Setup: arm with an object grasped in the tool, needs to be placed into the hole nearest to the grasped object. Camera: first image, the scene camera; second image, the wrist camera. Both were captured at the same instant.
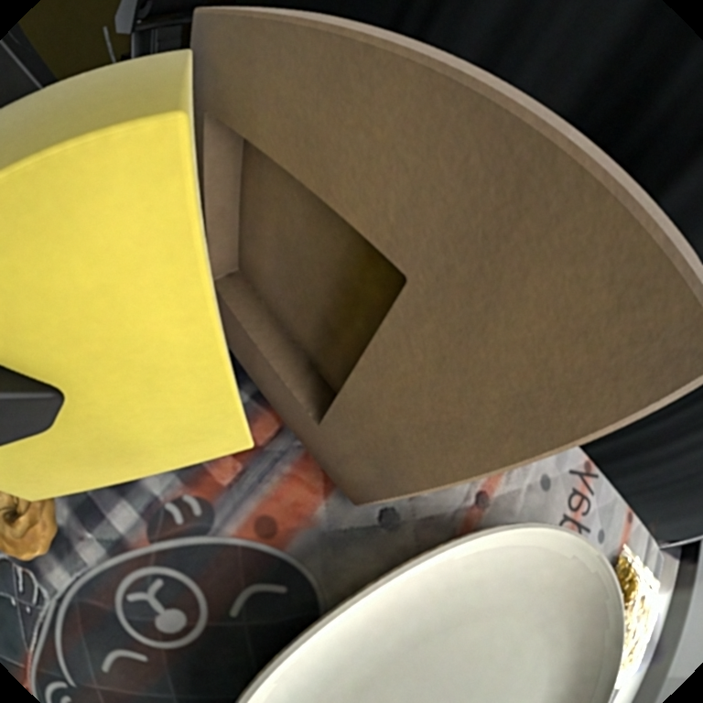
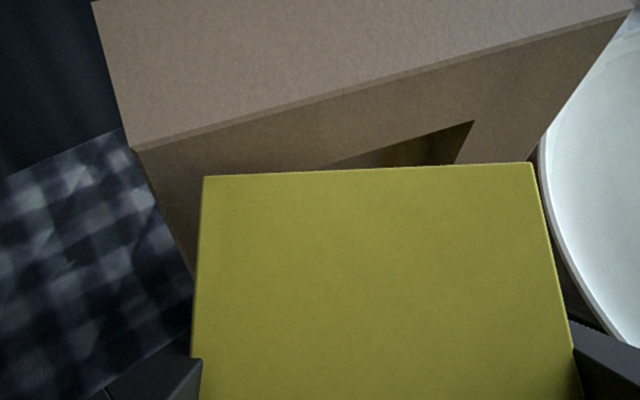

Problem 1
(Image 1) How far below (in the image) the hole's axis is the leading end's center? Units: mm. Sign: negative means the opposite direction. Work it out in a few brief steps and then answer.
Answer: Leading end at (204, 234), hole at (260, 282)
Gap along the axis ≈ 11.4 mm
Pushed straight in, it lands at (259, 214)
Its miss has a component of 62.6 px toward the top of the picture
Scale that way ≈ 4.75 px/mm
Offset = 62.6 / 4.75 = 13.2 mm
Answer: -13.2
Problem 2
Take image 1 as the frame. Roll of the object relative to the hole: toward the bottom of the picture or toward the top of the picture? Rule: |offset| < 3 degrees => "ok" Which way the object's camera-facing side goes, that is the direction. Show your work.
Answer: Across its leading end, its midline runs from (191, 62) to (224, 334)
Matched to the hole, that would run from (191, 64) to (222, 325)
So it's rolled about 5° toward the top of the picture
Answer: up
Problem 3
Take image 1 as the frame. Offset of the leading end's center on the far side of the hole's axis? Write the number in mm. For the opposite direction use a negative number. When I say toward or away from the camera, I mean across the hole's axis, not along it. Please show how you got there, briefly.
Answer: Image 1: leading end at (204, 234), hole at (260, 282)
Image 2: leading end at (360, 229), hole at (343, 218)
Let g be the gap along the axis, d the offset away from image 1's camera, and s the offset downward in image 1
s ≈ -13.2 mm
In image 1 it looks 5.7 mm out along the axis: 0.93 g + 0.38 d + 0.04 s = 5.7
In image 2 it looks 2.2 mm across the axis (right is positive): -0.83 d + 0.56 s = 2.2
Solving: g = 11.4 mm, d = -11.6 mm
Answer: -11.6
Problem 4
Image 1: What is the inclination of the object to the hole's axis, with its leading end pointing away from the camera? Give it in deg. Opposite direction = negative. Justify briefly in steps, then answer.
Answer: If it were straight, the object would be seen about 74° from end-on
It's seen about 90° from end-on
Its back end leans 90 - 74 = 16° further from the camera, so its leading end points nearer to the camera
Answer: -16
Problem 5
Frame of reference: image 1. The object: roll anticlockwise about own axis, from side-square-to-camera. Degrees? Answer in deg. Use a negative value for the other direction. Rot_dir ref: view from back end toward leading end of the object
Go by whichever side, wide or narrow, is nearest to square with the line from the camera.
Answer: -36
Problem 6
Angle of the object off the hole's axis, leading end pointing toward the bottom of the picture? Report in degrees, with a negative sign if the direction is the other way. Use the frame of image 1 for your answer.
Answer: 12
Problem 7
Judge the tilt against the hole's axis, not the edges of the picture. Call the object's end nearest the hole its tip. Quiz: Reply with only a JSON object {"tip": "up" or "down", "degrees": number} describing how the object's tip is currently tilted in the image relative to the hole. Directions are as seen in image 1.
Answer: {"tip": "down", "degrees": 12}
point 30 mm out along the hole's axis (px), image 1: (139, 345)
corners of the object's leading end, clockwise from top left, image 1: (192, 48), (255, 447), (208, 257), (190, 109)
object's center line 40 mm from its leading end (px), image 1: (15, 293)
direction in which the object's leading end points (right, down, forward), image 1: [0.90, -0.24, 0.36]
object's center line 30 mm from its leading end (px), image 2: (369, 367)
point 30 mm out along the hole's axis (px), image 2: (391, 323)
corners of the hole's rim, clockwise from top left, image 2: (221, 196), (476, 118), (420, 231), (245, 291)
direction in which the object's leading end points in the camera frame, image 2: [-0.03, -0.91, 0.42]
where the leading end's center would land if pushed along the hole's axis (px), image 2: (341, 188)
